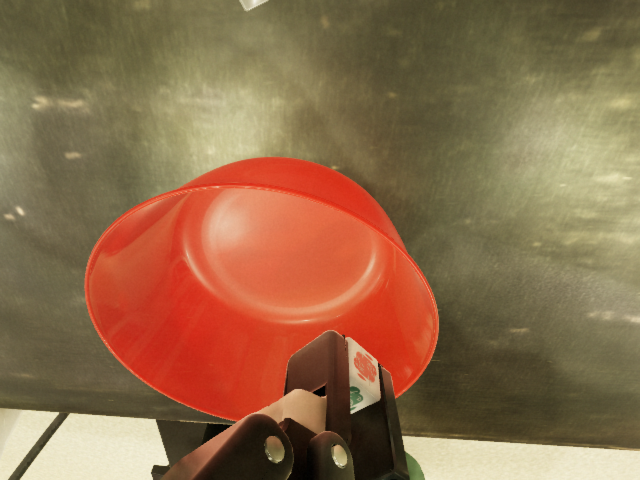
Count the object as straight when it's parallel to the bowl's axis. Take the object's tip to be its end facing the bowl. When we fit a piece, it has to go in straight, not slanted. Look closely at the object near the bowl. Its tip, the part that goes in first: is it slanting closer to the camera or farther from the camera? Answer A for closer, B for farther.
B

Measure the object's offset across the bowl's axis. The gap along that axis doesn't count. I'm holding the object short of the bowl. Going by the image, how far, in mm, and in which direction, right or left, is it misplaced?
30.1 mm, right

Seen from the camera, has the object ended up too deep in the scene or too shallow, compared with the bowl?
Too deep

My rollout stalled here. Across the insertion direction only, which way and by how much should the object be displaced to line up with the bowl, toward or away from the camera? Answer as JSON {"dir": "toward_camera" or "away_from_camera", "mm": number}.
{"dir": "toward_camera", "mm": 1.3}

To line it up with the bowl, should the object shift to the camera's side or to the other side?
the camera's side
